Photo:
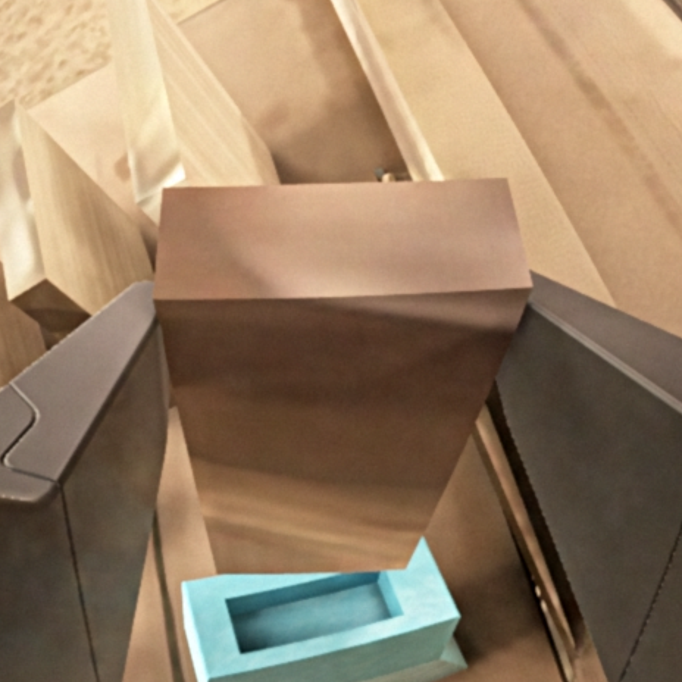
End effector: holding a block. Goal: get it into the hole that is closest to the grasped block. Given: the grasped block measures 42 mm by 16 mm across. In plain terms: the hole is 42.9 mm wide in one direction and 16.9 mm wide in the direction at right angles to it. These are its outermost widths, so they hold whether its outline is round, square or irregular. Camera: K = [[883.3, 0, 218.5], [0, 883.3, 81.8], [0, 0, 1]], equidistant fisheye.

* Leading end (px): (311, 541)
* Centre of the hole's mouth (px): (314, 608)
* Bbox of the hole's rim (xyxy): [224, 563, 404, 654]
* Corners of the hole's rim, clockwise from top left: (224, 598), (383, 563), (404, 614), (239, 654)
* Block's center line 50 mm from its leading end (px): (320, 461)
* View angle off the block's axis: 16.8 degrees
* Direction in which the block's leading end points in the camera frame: [0.06, 0.72, 0.69]
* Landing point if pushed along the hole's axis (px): (300, 605)
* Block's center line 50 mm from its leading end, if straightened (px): (331, 402)
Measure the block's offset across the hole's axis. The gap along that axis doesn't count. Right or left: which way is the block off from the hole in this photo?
It's off to the left.
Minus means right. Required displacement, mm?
-4 mm
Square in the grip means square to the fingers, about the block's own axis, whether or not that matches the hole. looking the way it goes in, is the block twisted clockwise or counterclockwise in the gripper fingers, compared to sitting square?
clockwise
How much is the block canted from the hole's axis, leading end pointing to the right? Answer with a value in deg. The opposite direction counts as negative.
0.3
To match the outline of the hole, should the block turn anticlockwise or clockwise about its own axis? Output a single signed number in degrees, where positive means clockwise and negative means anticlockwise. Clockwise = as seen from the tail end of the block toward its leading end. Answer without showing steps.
-14.6
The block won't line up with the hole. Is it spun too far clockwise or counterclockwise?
It's spun 14.6° too far clockwise.
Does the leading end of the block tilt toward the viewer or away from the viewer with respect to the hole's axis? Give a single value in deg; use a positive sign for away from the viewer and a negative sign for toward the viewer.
14.9
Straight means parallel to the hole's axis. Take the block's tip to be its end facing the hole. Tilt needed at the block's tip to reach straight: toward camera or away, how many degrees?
Toward, 14.9°
